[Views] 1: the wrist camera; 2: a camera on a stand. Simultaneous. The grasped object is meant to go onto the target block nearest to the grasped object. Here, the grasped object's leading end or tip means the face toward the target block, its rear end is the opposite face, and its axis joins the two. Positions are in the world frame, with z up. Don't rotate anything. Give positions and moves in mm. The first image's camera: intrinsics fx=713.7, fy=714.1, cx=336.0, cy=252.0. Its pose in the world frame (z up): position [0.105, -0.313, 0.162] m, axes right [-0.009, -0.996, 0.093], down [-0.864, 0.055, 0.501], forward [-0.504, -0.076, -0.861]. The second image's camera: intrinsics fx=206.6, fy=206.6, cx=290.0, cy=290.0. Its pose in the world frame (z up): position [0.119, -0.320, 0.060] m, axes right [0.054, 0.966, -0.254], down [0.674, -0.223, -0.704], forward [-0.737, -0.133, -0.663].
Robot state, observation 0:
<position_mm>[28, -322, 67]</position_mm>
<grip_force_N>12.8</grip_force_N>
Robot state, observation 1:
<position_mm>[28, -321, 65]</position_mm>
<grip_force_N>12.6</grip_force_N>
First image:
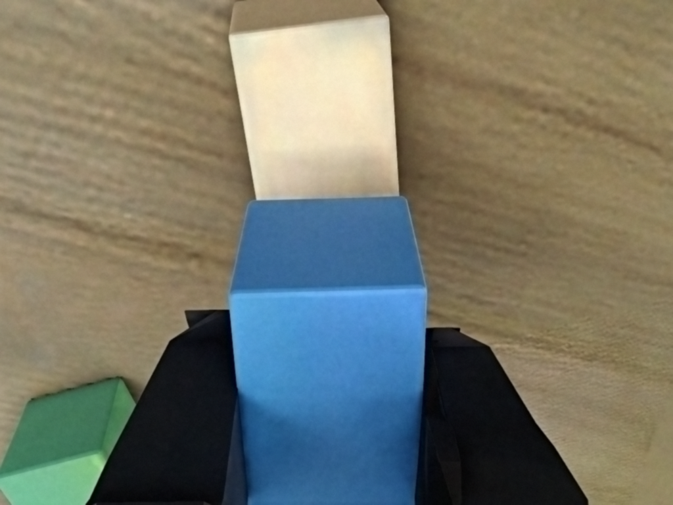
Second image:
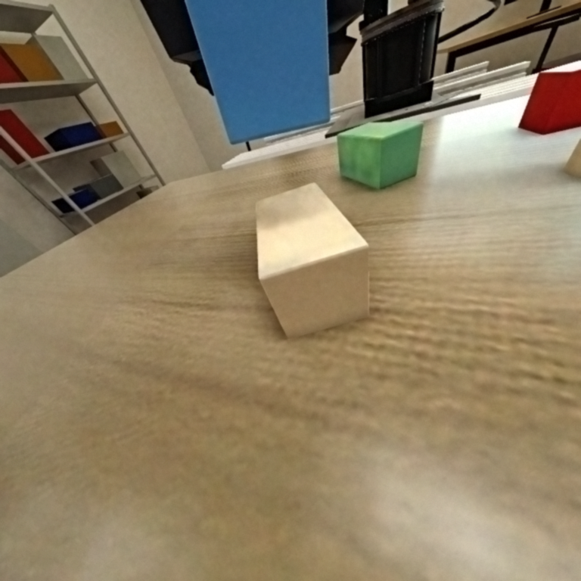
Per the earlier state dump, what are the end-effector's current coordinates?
[28, -321, 65]
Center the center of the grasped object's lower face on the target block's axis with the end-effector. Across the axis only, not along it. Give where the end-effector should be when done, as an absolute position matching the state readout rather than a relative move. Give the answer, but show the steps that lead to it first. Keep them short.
Now at [28, -321, 65]
Move by [22, -1, 0]
x: 28 + 22 = 50
y: -321 - 1 = -322
z: 65 + 0 = 65
=> [50, -322, 65]
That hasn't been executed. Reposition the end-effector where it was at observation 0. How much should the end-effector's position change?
[0, -1, 2]
